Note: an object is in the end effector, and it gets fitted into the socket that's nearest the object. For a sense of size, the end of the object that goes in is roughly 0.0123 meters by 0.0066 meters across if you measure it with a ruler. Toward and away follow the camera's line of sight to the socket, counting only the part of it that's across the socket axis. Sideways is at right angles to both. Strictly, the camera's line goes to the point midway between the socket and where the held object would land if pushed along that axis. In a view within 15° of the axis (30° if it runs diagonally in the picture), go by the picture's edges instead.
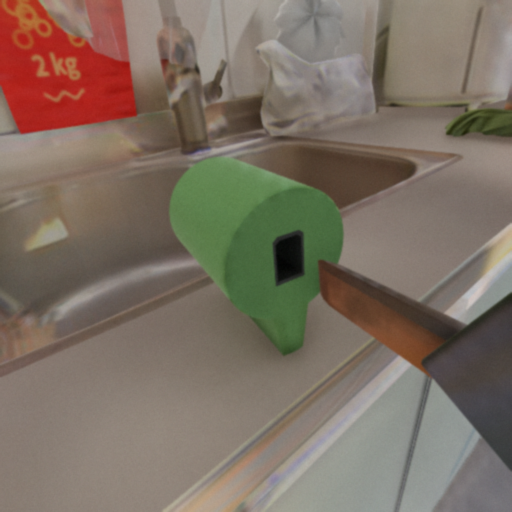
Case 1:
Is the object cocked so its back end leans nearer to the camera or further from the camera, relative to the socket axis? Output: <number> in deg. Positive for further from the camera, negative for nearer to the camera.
-5

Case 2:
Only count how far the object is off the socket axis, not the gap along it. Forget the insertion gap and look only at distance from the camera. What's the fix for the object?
Move it away from the camera.

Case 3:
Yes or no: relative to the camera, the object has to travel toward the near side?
No

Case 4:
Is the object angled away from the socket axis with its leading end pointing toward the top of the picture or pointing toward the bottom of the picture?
Down

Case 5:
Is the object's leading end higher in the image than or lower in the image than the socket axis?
Higher

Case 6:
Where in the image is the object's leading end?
(318,275)

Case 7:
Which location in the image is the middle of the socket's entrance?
(289,258)

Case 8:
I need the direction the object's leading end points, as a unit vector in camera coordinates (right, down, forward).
[-0.46, -0.31, 0.83]

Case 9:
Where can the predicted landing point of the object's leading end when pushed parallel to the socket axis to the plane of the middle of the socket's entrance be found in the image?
(286,252)

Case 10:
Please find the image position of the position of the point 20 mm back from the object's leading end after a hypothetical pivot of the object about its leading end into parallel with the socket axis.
(366,308)

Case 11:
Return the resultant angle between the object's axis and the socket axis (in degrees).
6
